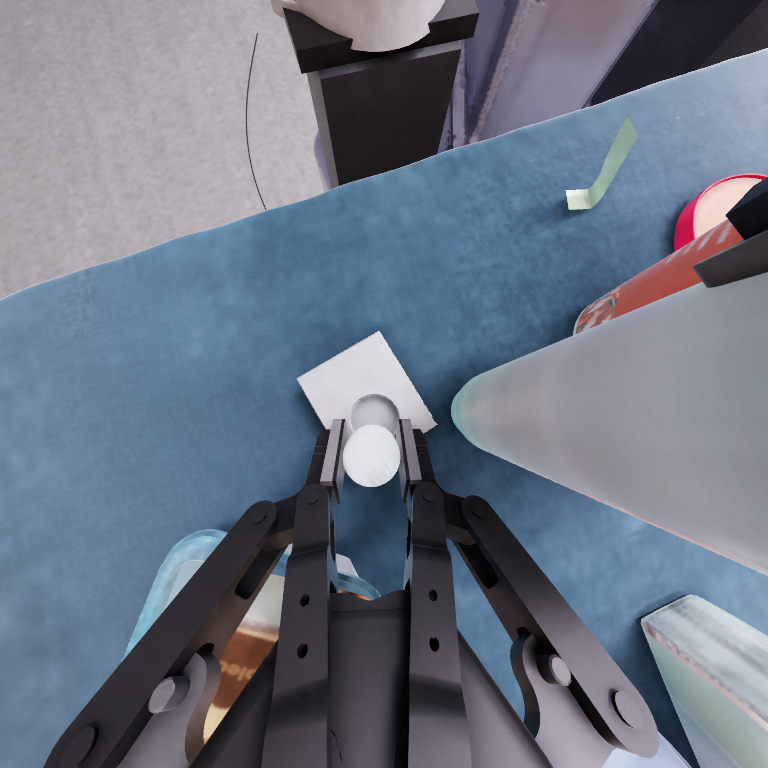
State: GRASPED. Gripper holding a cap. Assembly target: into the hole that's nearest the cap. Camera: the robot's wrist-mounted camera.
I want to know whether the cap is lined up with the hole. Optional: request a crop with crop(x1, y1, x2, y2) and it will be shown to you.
crop(290, 350, 470, 530)
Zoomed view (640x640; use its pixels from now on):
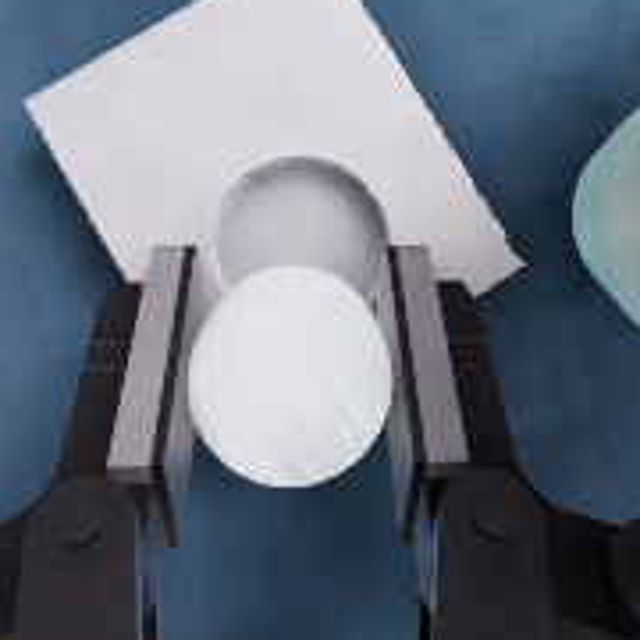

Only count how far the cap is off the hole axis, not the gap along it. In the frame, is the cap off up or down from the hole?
down

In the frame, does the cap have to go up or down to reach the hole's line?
It has to go up in the frame.

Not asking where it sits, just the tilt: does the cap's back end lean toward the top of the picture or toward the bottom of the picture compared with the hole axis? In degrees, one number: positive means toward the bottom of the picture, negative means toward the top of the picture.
0
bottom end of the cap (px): x=291, y=359
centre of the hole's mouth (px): x=300, y=246
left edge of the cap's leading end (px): x=198, y=359
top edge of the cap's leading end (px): x=291, y=265
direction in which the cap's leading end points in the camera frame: [-0.04, 0.10, 0.99]

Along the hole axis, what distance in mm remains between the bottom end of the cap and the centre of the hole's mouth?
Hard to tell from nearly end-on: probably 6 to 22 mm. A side view would help.
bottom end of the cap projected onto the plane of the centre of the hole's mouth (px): x=293, y=344
